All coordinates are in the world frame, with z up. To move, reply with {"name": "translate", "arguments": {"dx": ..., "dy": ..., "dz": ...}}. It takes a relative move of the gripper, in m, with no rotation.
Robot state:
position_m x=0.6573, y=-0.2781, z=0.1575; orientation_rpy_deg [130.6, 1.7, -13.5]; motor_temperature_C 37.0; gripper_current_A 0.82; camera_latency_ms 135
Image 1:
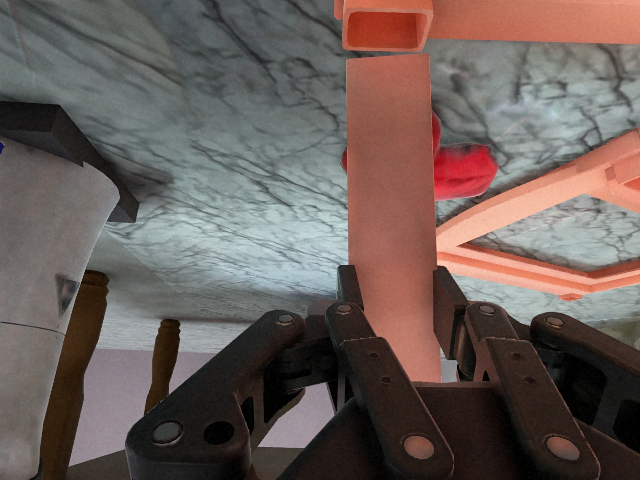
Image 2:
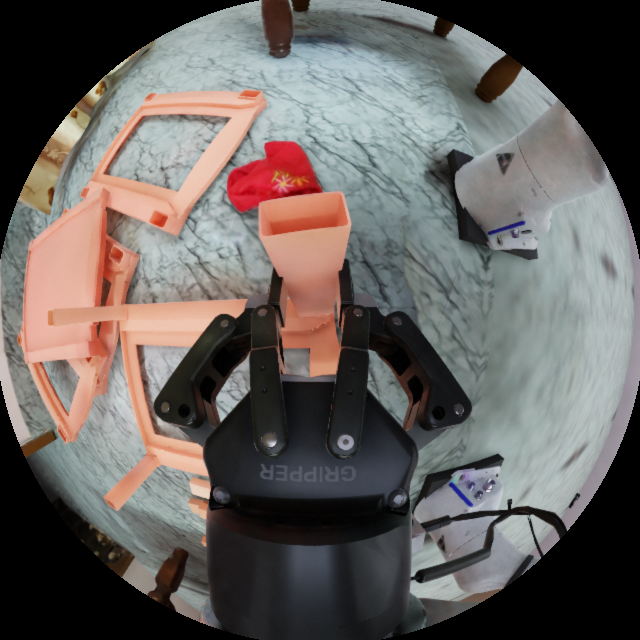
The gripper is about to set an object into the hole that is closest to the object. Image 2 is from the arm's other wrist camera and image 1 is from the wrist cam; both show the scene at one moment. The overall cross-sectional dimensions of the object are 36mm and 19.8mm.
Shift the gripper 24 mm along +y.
{"name": "translate", "arguments": {"dx": 0.0000, "dy": 0.0240, "dz": 0.0000}}

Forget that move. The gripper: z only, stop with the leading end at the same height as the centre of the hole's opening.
{"name": "translate", "arguments": {"dx": 0.0000, "dy": 0.0000, "dz": -0.0225}}

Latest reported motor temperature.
37.0 C
